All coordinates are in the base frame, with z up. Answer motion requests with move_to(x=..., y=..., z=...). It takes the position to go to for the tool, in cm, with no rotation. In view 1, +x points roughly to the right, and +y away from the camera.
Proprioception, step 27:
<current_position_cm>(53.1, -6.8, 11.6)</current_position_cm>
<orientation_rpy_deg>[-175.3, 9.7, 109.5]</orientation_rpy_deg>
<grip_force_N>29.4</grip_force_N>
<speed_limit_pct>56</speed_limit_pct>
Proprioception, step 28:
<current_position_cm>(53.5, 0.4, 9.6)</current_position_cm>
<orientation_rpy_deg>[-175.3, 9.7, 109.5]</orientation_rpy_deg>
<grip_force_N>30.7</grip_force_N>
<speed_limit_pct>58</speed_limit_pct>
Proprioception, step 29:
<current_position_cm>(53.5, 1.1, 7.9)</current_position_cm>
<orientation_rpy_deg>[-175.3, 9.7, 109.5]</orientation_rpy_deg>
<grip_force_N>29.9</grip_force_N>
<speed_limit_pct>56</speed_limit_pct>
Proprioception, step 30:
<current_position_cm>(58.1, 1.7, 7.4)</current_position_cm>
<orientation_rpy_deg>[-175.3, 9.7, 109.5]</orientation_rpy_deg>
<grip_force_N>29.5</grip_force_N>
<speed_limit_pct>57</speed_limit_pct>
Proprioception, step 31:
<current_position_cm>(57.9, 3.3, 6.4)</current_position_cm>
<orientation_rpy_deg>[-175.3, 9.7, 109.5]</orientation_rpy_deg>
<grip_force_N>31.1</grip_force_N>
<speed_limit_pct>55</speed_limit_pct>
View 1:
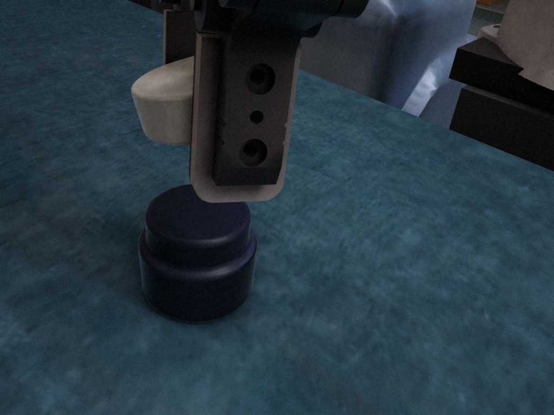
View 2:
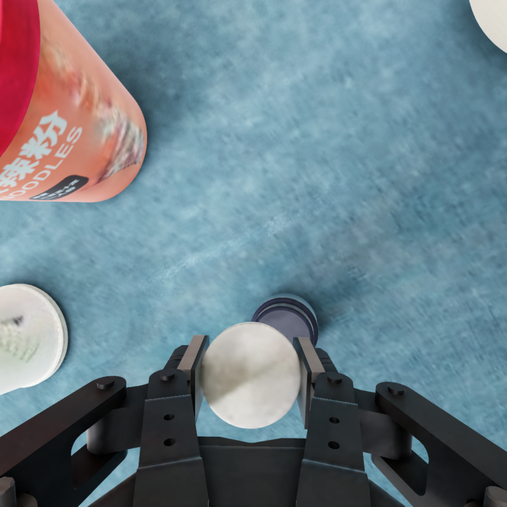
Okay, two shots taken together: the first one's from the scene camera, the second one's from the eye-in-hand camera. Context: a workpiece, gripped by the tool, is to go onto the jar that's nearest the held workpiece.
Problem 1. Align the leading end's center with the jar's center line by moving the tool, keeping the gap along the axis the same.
move_to(x=57.3, y=4.2, z=6.4)
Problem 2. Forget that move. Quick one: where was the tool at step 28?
(53.5, 0.4, 9.6)
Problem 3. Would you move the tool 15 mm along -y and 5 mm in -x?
move_to(x=57.4, y=1.8, z=6.4)
